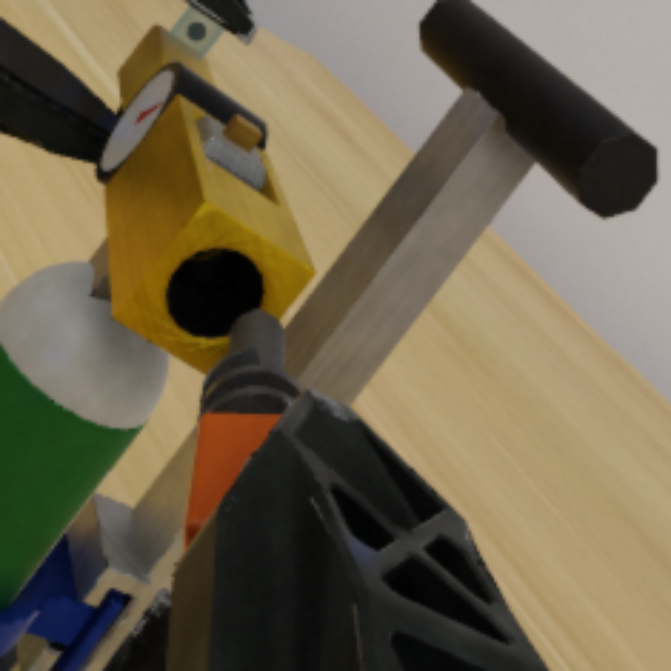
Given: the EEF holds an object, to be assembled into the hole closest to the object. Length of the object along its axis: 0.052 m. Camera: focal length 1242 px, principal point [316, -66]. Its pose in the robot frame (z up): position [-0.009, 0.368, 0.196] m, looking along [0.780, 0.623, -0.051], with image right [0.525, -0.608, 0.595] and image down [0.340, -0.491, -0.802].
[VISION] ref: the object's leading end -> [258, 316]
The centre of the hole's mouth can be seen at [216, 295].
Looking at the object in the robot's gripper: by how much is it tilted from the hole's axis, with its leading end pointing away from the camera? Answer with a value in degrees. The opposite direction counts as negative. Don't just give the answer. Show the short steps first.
Leading end at [258, 316]
20 mm back along its center line: [250, 416]
If it were straight, that would be at [282, 405]
The difference has a component of 3.6 px farther from the camera
At about 7.74 px/mm, that's 3.6 / 7.74 = 0.5 mm
Its tail end leans asin(0.5 / 20) = 1° that way, so its leading end points closer to the camera
Answer: -1
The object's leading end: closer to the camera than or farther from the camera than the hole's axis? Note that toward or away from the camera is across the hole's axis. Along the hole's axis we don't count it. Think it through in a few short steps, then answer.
Leading end at [258, 316], hole at [216, 295]
Gap along the axis ≈ 3.9 mm
Pushed straight in, it lands at [255, 301]
Its miss has a component of 16.6 px farther from the camera
Scale that way ≈ 6.85 px/mm
Offset = 16.6 / 6.85 = 2.4 mm
Answer: Farther
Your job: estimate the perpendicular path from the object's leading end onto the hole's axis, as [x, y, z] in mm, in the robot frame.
[-4.0, 2.9, -1.9]
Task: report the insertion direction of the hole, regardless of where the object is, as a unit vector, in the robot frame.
[0.59, 0.81, 0.01]
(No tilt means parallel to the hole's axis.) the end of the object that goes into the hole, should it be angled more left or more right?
left
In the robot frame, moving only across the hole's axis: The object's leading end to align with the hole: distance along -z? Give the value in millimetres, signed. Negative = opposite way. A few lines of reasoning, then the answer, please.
Move right ≈ -4.7 mm, along [0.53, -0.39, 0.75]
Move farther from the camera ≈ -2.4 mm, along [0.61, -0.43, -0.66]
z: -4.7 × 0.75 + -2.4 × -0.66 = -1.9 mm
Answer: 1.9
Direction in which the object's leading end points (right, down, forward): [0.00, -0.27, 0.96]
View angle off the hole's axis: 29°
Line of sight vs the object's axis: 33°
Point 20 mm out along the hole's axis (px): [233, 379]
